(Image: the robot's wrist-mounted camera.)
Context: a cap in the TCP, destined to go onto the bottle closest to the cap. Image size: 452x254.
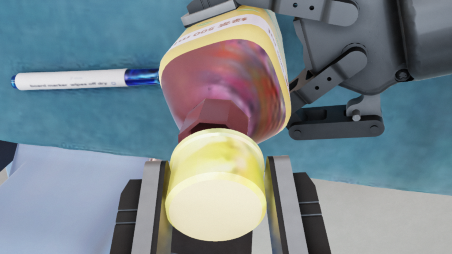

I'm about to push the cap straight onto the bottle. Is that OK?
Not yet. Swing the cap's tail end 8° left and 5° towards the camera, pivoting on its leading end. Shift the cap 3 mm left. Then push it straight on.
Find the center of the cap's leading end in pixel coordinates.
(217, 164)
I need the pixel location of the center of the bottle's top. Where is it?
(212, 150)
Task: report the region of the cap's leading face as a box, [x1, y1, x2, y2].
[170, 127, 263, 197]
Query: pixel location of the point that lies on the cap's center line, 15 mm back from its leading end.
(217, 194)
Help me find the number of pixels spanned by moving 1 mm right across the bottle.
2.6
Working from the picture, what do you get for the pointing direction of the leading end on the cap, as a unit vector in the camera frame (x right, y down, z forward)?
[-0.02, -0.56, 0.83]
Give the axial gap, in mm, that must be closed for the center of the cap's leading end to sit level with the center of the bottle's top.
10 mm
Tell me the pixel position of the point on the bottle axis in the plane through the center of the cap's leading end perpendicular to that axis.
(208, 164)
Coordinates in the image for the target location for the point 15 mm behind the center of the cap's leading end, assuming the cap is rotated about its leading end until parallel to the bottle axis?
(211, 190)
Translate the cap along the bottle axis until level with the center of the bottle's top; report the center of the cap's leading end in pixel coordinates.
(220, 150)
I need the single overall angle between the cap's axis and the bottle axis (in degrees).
10
